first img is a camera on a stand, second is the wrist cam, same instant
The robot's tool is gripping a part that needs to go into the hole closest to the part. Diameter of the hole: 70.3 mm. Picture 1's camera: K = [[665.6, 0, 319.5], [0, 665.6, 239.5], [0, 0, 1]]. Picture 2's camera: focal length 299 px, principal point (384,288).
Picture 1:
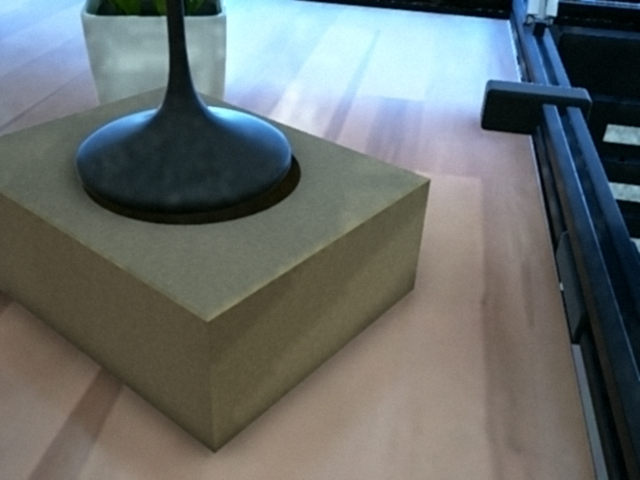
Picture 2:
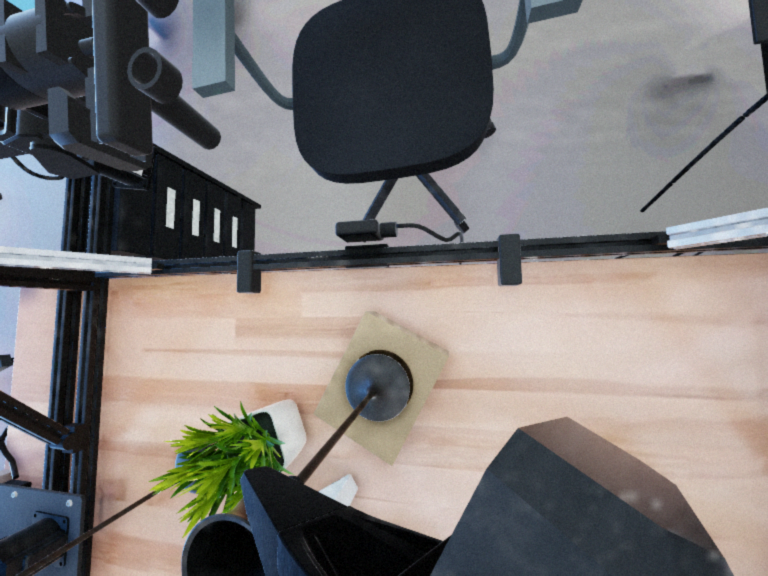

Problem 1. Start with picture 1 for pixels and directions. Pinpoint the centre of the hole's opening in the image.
(194,169)
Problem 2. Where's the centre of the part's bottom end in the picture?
(186,161)
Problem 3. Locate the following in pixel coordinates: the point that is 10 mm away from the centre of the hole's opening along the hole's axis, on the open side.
(192,141)
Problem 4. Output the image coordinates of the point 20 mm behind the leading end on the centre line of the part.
(182,104)
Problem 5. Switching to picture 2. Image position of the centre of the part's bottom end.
(377,386)
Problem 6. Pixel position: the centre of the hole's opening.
(380,383)
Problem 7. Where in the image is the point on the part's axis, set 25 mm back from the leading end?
(372,393)
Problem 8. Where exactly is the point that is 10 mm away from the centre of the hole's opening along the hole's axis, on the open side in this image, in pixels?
(378,385)
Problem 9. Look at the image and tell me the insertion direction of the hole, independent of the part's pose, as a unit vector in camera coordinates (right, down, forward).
[0.20, 0.08, 0.98]
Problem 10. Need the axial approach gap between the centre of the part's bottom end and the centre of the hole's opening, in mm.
1 mm
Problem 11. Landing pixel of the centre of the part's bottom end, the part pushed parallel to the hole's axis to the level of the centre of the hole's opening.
(377,386)
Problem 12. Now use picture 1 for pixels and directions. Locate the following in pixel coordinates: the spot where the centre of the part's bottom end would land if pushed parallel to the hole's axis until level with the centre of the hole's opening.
(186,164)
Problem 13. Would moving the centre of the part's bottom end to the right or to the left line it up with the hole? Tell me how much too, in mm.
Right, 2 mm
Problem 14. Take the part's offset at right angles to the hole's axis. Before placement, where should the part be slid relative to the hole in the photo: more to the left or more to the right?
It should be slid more to the right.
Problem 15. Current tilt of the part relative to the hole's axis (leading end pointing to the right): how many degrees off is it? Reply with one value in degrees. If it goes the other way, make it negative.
+1
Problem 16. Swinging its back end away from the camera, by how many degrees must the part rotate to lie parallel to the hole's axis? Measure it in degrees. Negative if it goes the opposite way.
+1
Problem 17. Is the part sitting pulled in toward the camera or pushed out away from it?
Pushed out away from the camera, 4 mm.
